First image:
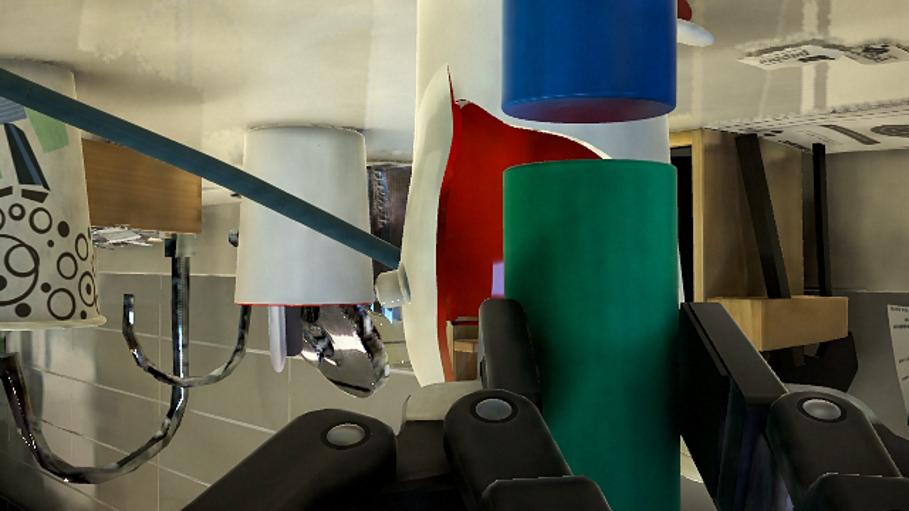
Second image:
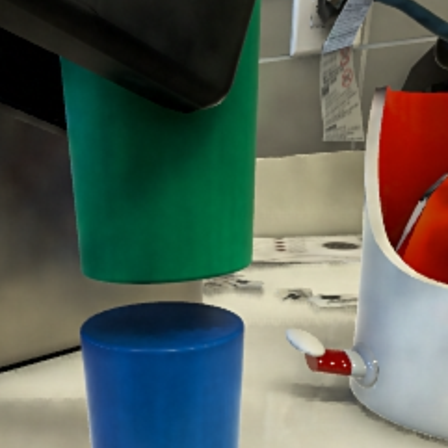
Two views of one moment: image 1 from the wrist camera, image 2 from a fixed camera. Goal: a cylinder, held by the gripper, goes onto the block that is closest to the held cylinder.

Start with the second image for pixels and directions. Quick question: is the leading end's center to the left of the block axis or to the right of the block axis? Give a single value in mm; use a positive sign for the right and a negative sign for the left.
+1
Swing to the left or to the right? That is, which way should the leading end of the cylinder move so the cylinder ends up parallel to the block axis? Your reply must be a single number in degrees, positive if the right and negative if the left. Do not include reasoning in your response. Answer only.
-1
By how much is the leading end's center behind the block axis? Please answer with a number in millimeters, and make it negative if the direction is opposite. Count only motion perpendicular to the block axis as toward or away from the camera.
+1
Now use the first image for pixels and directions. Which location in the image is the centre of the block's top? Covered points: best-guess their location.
(587, 111)
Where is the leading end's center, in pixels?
(589, 168)
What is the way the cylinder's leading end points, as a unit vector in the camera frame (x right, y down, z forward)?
[-0.01, -1.00, 0.02]
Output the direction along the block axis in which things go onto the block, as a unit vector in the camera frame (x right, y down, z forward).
[0.01, -1.00, 0.01]
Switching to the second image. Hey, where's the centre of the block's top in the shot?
(159, 320)
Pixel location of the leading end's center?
(164, 267)
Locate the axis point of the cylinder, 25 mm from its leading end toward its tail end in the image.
(158, 110)
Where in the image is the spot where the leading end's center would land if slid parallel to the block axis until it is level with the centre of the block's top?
(165, 318)
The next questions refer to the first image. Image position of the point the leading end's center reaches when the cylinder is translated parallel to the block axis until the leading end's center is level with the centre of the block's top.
(589, 113)
